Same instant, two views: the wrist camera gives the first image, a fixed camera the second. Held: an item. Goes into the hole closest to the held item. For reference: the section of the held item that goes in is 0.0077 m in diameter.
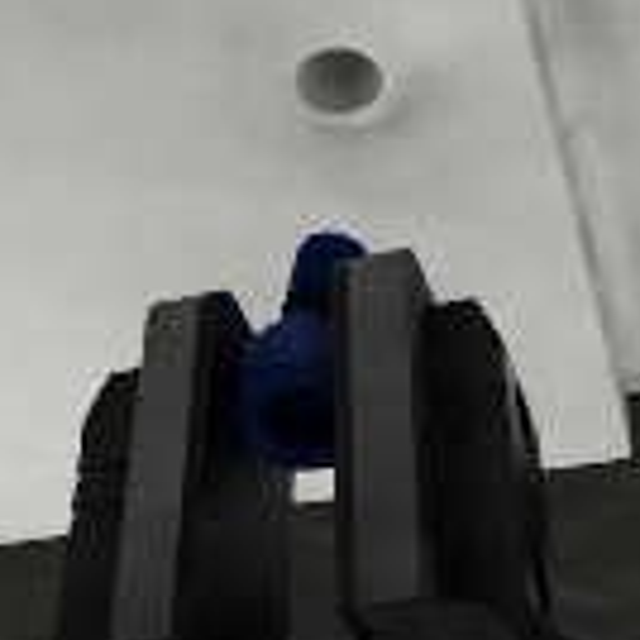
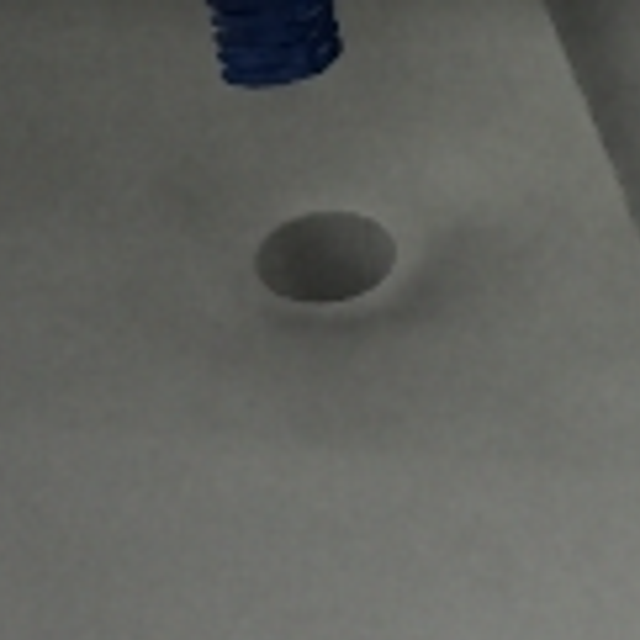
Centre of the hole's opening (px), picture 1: x=338, y=83
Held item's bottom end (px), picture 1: x=333, y=262
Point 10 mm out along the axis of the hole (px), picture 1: x=337, y=151
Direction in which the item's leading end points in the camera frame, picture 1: [0.13, -0.55, 0.83]
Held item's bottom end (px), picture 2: x=282, y=64
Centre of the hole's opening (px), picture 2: x=325, y=254
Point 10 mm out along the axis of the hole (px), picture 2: x=308, y=136
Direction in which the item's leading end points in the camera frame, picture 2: [0.12, 0.85, 0.51]
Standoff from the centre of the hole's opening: 20.2 mm
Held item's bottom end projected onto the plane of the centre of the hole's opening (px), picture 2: x=319, y=308
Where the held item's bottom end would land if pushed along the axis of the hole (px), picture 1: x=336, y=120
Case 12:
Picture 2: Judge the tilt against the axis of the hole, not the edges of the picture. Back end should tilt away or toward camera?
toward
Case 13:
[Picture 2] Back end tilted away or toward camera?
away
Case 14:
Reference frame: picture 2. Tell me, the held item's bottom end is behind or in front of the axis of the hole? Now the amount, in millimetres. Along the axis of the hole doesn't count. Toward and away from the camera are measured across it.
In front, 5.3 mm
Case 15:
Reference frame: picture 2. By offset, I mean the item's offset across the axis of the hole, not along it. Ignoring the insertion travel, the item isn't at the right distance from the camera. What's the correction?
Move it farther from the camera.
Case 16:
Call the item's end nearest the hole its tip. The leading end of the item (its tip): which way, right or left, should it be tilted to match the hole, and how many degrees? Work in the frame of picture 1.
Left, 5.8°
